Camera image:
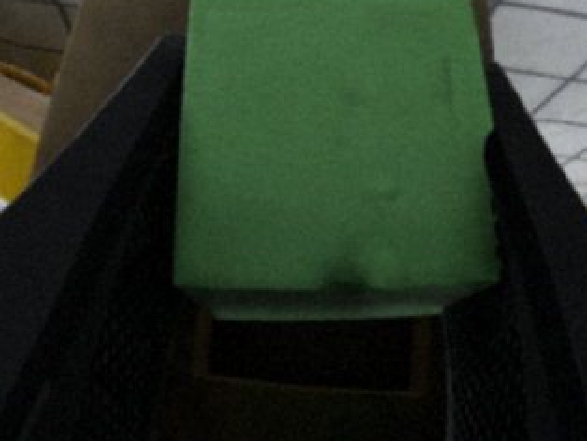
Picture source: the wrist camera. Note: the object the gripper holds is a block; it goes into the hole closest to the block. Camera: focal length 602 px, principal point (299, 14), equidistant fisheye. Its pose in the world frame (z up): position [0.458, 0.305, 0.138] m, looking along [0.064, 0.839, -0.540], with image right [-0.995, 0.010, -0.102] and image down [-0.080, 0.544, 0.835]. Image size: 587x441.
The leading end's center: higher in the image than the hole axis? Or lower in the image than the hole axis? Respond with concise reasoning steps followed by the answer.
Leading end at (327, 207), hole at (318, 273)
Gap along the axis ≈ 0.5 mm
Pushed straight in, it lands at (327, 208)
Its miss has a component of 65.1 px up in the image
Scale that way ≈ 6.31 px/mm
Offset = 65.1 / 6.31 = 10.3 mm
=> higher

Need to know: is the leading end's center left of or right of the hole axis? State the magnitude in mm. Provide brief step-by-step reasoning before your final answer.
Leading end at (327, 207), hole at (318, 273)
Gap along the axis ≈ 0.5 mm
Pushed straight in, it lands at (327, 208)
Its miss has a component of 10.4 px right
Scale that way ≈ 6.59 px/mm
Offset = 10.4 / 6.59 = 1.6 mm
=> 1.6 mm right

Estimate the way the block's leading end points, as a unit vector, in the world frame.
[0.01, 1.00, 0.02]

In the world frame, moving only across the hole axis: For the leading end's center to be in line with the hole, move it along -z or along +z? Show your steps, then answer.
Move right ≈ -1.6 mm, along [-0.99, 0.00, -0.10]
Move down in the image ≈ 10.3 mm, along [-0.10, 0.00, 0.99]
z: -1.6 × -0.1 + 10.3 × 0.99 = 10.4 mm
=> +z

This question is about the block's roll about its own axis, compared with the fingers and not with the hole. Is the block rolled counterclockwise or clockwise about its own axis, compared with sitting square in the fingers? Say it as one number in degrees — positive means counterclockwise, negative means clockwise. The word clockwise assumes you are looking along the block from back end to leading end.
+6

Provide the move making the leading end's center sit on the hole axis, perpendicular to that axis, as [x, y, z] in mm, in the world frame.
[0.5, 0.0, 10.4]

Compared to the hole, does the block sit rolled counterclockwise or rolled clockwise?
counterclockwise

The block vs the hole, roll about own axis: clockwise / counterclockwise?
counterclockwise
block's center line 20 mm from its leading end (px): (335, 164)
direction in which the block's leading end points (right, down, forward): [0.00, 0.56, 0.83]
